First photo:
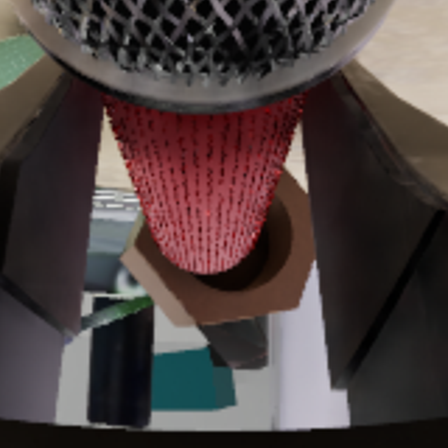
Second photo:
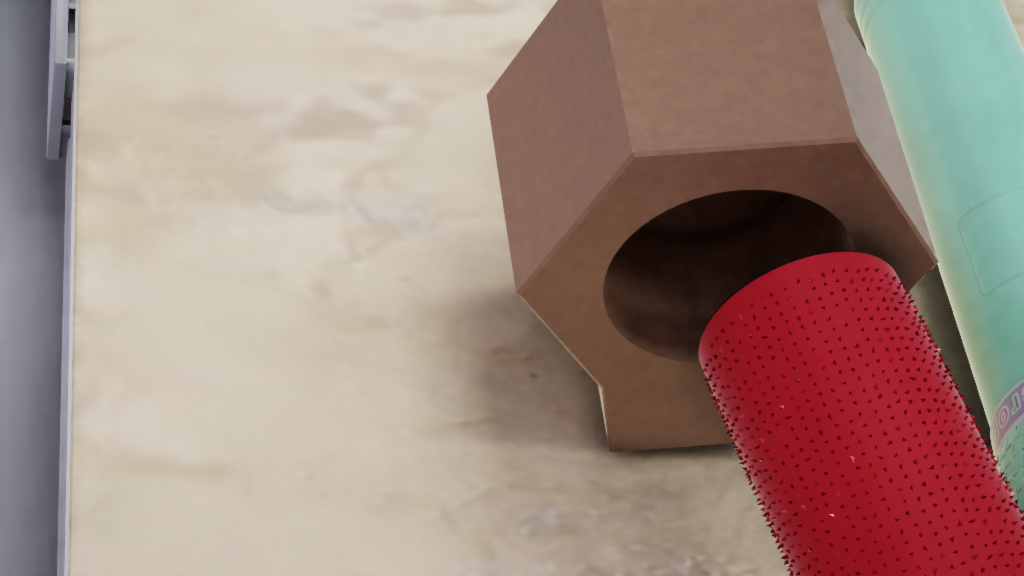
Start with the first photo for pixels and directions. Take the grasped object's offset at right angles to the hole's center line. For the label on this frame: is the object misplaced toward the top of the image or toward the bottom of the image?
Top
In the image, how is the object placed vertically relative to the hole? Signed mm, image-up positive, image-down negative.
+2.6 mm
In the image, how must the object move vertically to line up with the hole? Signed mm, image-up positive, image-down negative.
-2.6 mm
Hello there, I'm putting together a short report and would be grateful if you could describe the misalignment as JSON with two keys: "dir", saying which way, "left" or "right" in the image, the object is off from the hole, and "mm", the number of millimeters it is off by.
{"dir": "left", "mm": 12.1}
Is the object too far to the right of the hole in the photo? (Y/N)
N
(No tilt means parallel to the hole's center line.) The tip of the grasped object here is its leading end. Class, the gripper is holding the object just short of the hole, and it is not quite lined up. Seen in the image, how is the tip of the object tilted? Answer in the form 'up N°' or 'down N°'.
down 3°
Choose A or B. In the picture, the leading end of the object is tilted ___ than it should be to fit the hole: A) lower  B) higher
A
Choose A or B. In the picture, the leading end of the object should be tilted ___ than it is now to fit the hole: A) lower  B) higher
B
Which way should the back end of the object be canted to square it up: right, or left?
It should be canted right.
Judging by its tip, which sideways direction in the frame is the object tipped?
Right
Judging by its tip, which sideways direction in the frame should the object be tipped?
Left
